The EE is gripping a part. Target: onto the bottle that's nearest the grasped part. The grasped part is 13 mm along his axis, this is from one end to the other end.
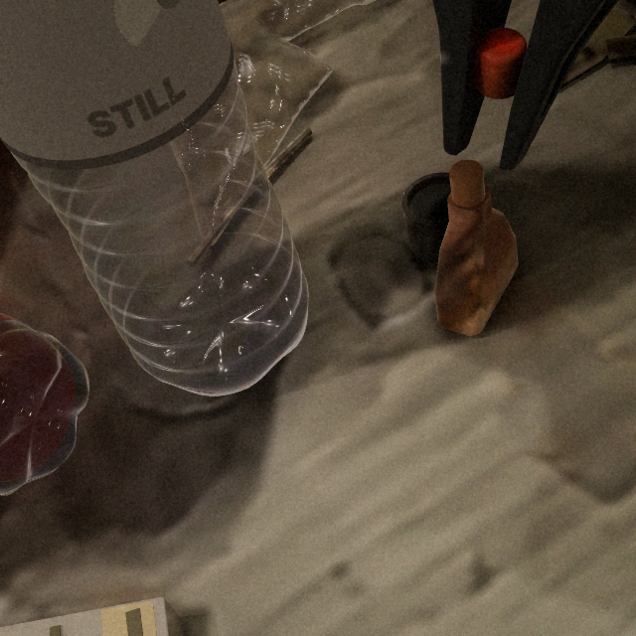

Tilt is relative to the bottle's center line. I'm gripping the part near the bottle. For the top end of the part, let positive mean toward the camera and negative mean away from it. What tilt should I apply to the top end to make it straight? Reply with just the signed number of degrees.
-8
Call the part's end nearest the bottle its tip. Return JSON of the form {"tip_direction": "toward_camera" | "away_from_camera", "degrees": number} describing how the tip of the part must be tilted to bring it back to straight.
{"tip_direction": "toward_camera", "degrees": 8}
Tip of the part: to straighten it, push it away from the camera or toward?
Toward
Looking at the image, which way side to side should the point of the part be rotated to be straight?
Right
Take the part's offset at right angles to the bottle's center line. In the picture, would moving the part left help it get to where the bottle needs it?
Yes
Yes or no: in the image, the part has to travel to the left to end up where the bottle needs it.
Yes
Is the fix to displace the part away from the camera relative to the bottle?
No
